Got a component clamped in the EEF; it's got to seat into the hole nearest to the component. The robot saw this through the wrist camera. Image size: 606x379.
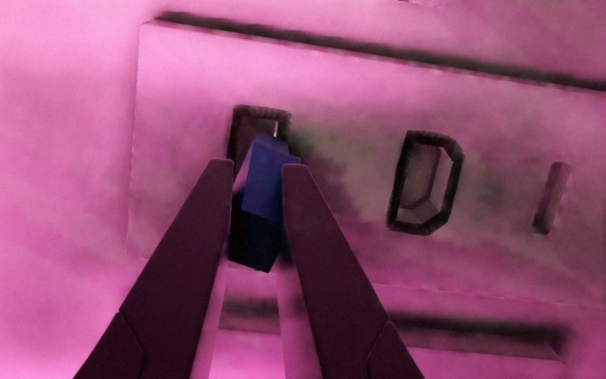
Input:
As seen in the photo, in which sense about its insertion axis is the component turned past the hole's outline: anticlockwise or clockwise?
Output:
clockwise

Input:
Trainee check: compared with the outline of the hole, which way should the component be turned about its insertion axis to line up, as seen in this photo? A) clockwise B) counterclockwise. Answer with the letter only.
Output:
B

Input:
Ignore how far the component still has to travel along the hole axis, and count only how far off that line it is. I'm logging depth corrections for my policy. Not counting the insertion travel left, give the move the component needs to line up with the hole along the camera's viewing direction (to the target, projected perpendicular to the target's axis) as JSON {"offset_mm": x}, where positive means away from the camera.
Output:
{"offset_mm": -1.8}

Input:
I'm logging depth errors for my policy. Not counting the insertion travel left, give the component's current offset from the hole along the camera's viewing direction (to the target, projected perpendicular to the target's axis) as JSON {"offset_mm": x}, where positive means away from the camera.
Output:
{"offset_mm": 1.8}

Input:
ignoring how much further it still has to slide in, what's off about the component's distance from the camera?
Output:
it's too far

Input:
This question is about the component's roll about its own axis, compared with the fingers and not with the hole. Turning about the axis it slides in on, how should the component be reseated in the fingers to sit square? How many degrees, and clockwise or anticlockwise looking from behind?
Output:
19 degrees anticlockwise

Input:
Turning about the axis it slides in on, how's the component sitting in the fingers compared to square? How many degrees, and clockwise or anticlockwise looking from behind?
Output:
19 degrees clockwise

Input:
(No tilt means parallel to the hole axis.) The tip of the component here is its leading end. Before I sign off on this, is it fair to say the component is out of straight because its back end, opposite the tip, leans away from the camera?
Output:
Yes

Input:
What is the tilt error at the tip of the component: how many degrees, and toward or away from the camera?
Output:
6° toward the camera

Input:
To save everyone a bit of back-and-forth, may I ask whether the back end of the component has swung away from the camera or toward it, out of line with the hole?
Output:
Away
